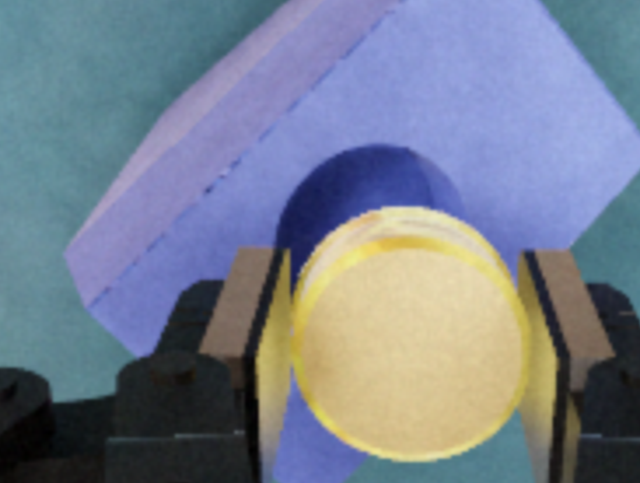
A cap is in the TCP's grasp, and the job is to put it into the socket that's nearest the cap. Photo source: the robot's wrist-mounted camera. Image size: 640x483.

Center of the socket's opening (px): (374, 245)
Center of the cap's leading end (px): (405, 315)
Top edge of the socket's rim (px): (373, 142)
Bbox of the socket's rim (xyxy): [274, 144, 467, 341]
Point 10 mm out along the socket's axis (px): (396, 260)
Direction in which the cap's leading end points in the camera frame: [0.00, -0.01, 1.00]
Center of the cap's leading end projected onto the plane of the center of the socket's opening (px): (348, 271)
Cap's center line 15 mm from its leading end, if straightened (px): (446, 348)

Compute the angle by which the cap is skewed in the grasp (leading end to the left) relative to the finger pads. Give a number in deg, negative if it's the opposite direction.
0

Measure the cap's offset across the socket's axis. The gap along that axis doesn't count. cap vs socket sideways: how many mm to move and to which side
5 mm, right

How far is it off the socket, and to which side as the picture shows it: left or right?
5 mm to the left

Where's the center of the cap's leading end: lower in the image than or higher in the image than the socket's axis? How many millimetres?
Lower, 4 mm

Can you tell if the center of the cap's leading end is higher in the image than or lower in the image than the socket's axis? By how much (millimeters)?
Lower, 4 mm

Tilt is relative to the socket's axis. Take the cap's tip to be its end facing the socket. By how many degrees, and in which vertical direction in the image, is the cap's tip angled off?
6° down

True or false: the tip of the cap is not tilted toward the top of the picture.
True
